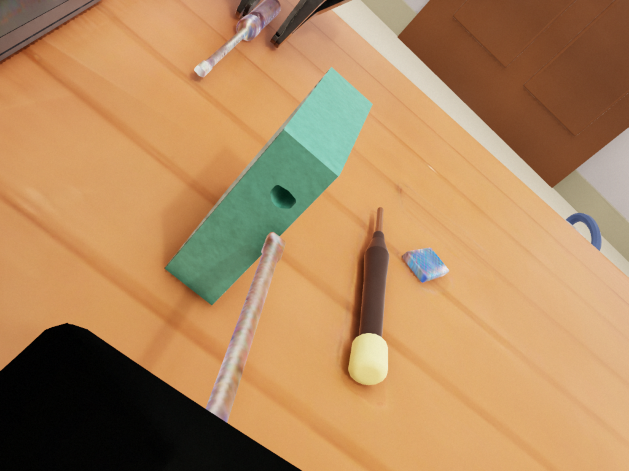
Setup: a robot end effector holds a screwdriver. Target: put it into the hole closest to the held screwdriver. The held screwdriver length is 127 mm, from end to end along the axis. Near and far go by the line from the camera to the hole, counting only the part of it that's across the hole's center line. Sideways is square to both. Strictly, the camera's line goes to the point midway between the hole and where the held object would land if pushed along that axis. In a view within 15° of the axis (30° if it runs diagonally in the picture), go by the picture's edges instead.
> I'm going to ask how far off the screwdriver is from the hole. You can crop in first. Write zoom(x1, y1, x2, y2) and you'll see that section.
zoom(210, 150, 370, 310)
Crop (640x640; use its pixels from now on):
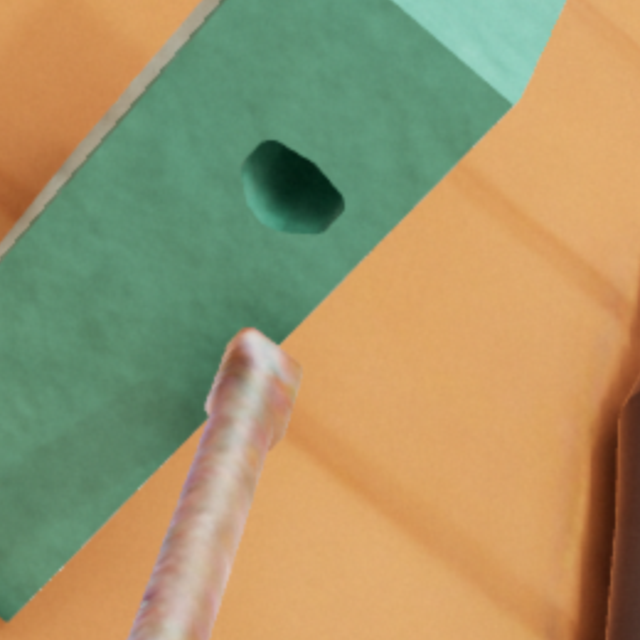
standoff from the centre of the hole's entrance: 3.7 mm

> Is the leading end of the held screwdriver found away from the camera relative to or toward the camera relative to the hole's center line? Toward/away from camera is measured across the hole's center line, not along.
away
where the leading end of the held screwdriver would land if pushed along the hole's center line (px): [281, 328]

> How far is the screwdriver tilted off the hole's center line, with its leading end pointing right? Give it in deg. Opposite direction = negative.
-4.5
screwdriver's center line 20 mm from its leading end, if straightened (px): [173, 523]
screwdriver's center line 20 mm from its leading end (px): [218, 500]
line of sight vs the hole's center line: 31.1 degrees
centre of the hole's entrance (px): [287, 193]
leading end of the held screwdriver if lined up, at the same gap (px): [272, 218]
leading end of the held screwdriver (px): [266, 355]

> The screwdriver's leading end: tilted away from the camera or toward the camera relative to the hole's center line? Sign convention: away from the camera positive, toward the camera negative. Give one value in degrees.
8.5

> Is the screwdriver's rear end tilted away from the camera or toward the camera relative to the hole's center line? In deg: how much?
toward, 8.5 degrees
